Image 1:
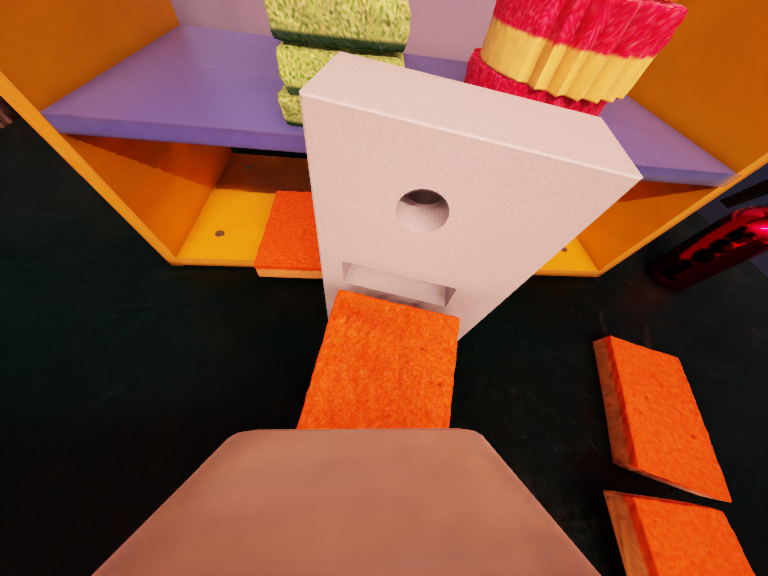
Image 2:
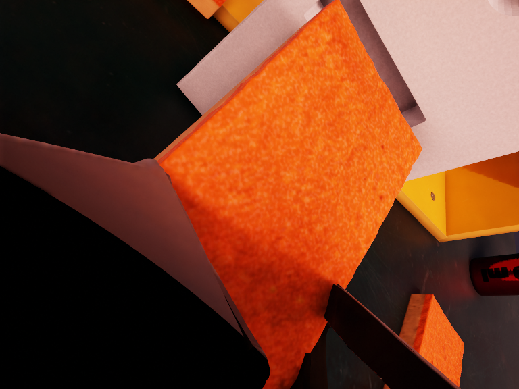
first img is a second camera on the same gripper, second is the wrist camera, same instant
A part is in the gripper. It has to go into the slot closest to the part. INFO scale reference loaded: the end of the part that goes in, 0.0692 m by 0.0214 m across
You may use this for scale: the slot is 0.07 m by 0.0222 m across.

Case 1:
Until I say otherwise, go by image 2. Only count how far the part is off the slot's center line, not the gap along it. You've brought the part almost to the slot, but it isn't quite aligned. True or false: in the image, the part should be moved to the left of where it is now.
True

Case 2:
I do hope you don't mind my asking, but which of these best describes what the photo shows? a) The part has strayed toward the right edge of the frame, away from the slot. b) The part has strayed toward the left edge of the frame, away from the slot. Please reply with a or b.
a

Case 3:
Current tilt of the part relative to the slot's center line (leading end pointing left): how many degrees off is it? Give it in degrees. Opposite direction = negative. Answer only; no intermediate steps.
-7

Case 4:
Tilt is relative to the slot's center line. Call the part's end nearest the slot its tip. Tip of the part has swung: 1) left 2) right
2

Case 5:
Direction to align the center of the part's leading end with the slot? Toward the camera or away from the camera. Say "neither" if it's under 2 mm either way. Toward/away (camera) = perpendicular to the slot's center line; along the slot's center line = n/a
neither

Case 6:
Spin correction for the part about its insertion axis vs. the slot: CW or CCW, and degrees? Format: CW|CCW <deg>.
CCW 2

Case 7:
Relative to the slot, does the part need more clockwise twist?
No.

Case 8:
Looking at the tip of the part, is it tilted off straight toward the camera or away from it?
Toward

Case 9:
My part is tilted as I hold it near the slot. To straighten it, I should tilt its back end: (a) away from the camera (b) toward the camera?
b
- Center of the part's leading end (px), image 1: [398, 307]
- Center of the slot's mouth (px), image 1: [397, 285]
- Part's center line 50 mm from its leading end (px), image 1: [378, 400]
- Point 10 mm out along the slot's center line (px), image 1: [394, 299]
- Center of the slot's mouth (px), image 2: [366, 68]
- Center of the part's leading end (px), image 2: [364, 89]
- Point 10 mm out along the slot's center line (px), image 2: [360, 78]
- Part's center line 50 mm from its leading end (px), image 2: [300, 170]
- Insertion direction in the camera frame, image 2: [0.44, -0.66, 0.61]
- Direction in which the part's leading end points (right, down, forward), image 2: [0.57, -0.69, 0.45]
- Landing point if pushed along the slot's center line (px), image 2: [373, 72]
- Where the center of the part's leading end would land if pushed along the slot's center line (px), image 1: [402, 285]
